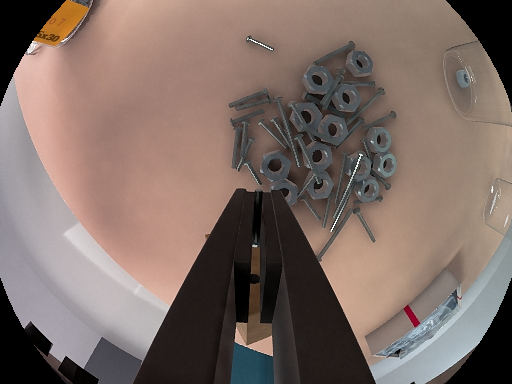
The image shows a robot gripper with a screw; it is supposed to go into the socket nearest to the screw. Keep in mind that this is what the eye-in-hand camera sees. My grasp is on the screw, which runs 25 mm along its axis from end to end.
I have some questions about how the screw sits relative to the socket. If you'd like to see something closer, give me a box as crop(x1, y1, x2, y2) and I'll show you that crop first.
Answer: crop(150, 140, 330, 320)
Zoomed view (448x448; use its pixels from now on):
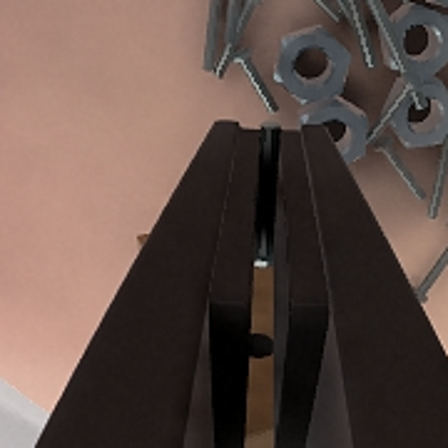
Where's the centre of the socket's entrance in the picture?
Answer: (257, 345)
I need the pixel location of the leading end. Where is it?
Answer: (263, 263)
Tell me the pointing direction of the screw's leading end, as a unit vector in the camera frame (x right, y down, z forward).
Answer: [-0.04, 0.96, 0.29]
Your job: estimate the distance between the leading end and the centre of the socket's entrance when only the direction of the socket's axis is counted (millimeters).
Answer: 21.7 mm
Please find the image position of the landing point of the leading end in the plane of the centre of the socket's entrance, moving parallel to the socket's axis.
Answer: (258, 352)
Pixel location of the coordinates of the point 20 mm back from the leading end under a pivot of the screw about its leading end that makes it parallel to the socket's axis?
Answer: (268, 153)
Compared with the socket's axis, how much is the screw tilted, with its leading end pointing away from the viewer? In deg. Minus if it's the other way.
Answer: -1
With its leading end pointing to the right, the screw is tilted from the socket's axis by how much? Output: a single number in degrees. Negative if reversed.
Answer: 0
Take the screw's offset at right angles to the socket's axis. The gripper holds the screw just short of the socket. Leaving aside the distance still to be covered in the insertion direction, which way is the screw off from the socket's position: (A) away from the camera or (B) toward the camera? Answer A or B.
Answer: B
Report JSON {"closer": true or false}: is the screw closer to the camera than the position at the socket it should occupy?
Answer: {"closer": true}
